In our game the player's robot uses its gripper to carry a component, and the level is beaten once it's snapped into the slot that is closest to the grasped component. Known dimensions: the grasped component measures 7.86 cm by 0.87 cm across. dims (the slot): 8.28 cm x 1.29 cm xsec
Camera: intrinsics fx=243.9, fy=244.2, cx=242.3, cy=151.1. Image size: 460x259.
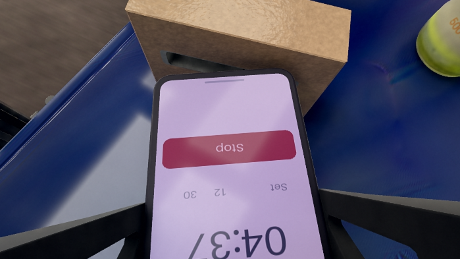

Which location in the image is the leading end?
(224, 74)

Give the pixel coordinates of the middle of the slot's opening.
(229, 72)

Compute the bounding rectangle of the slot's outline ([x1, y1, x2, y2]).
[164, 50, 294, 91]

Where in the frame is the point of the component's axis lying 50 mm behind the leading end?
(230, 153)

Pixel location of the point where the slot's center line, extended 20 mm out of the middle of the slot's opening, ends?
(222, 98)

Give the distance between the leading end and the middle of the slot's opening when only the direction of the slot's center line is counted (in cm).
1.25 cm

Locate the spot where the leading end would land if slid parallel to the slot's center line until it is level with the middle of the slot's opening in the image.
(229, 57)

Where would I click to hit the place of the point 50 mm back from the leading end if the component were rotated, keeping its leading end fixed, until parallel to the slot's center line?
(203, 155)

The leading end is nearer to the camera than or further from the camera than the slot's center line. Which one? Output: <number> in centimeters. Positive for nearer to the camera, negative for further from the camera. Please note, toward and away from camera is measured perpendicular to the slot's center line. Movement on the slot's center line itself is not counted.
+1.43

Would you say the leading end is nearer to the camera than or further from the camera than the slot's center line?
Nearer

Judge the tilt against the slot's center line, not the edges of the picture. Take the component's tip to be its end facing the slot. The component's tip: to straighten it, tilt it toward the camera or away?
Toward, by 9.0°.

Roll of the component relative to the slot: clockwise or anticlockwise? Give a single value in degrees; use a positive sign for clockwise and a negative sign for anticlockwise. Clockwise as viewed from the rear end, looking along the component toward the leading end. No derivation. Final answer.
-5.7

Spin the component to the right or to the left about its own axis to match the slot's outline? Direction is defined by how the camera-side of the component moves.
Right

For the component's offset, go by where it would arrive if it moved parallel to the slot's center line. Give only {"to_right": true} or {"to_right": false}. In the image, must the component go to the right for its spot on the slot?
{"to_right": true}

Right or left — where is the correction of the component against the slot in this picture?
Right
